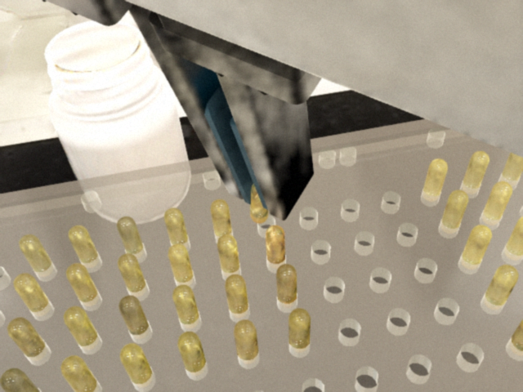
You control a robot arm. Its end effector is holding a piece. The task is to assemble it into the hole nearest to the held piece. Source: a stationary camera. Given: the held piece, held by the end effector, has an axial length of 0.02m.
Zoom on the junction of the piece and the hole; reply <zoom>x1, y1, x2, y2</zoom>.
<zoom>210, 160, 310, 260</zoom>
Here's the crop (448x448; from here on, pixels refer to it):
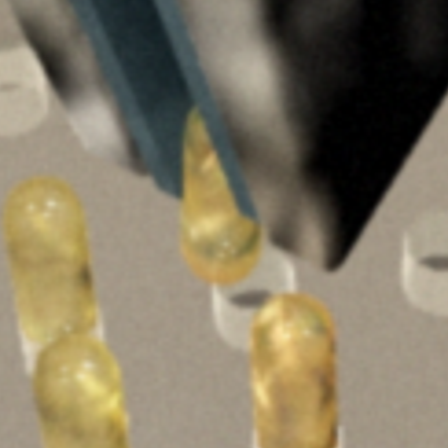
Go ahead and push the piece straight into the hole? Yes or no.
No. Swing the piece's upper end 3° to the left and 3° away from the viewer, pivoting on its bottom. Shift the piece 2.4 mm to the right and 3.6 mm away from the viewer. Then guide it straight in.
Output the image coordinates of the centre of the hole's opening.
(253, 276)
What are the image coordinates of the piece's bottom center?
(221, 269)
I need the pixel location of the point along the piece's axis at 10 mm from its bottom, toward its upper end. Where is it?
(223, 185)
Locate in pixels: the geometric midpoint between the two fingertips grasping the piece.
(273, 100)
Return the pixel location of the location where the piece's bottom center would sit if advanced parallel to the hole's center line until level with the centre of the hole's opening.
(225, 314)
